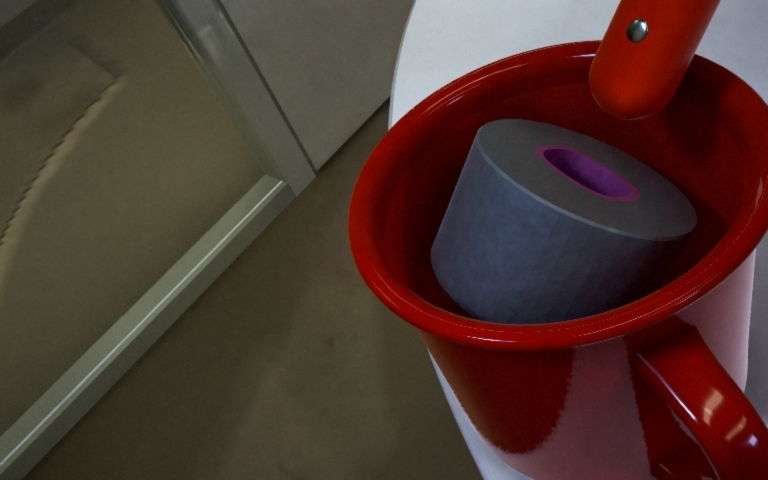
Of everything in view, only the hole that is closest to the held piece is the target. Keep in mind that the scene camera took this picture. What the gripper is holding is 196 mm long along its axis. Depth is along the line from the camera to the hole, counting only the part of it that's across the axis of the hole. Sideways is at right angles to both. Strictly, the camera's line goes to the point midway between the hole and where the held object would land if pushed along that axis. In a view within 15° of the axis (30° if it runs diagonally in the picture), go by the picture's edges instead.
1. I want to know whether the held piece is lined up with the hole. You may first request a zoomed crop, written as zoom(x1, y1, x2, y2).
zoom(428, 0, 768, 340)
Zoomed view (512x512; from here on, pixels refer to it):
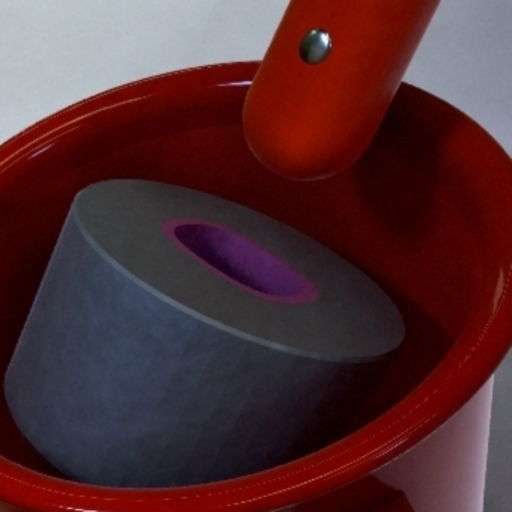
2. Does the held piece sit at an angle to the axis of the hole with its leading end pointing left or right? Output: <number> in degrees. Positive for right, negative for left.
0
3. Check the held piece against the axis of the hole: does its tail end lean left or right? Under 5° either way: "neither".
neither
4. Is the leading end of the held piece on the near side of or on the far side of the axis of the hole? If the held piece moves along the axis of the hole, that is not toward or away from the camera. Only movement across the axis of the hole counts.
near side
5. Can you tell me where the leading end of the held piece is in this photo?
[280, 174]
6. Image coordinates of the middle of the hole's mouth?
[239, 258]
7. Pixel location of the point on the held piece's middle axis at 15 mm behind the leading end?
[329, 73]
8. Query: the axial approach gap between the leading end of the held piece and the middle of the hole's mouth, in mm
15
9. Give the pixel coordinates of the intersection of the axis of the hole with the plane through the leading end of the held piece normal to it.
[282, 171]
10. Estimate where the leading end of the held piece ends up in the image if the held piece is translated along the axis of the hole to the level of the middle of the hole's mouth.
[237, 262]
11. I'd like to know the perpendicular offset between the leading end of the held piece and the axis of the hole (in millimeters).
2
